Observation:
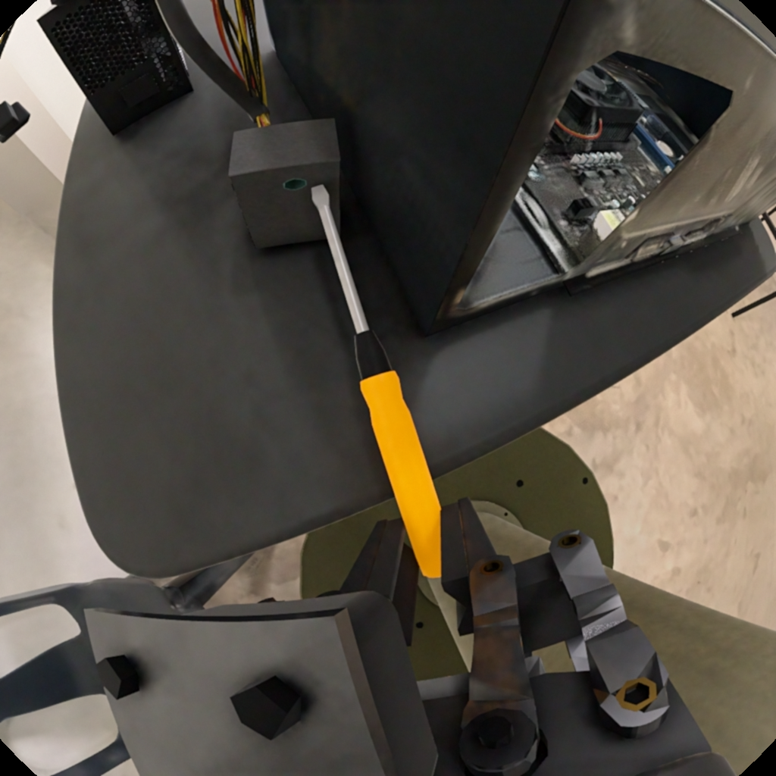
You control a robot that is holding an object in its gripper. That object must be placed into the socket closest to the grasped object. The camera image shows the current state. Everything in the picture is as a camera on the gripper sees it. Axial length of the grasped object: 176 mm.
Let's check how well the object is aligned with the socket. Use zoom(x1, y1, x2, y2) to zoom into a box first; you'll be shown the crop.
zoom(260, 140, 370, 250)
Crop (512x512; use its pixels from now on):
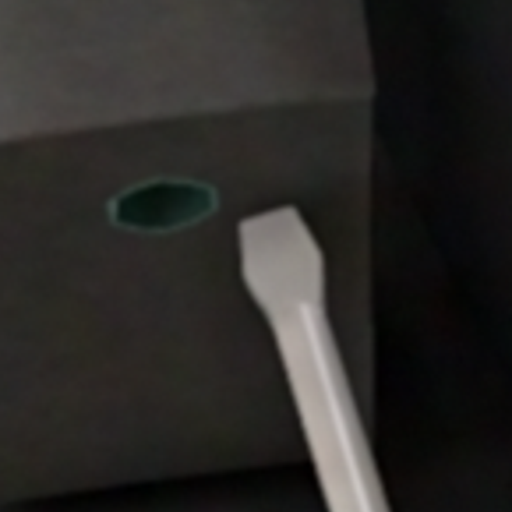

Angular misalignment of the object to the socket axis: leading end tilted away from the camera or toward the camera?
Toward

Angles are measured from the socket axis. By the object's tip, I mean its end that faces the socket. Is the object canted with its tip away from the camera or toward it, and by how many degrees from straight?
Tip toward the camera, 6°

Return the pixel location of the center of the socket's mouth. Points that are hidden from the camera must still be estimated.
(162, 205)

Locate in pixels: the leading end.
(266, 216)

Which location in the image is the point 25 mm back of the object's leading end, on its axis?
(330, 419)

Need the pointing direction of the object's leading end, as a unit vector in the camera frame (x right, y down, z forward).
[-0.31, -0.95, 0.04]

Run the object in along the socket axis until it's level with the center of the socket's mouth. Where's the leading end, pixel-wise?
(265, 200)

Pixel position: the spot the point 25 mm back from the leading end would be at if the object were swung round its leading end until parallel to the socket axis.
(286, 412)
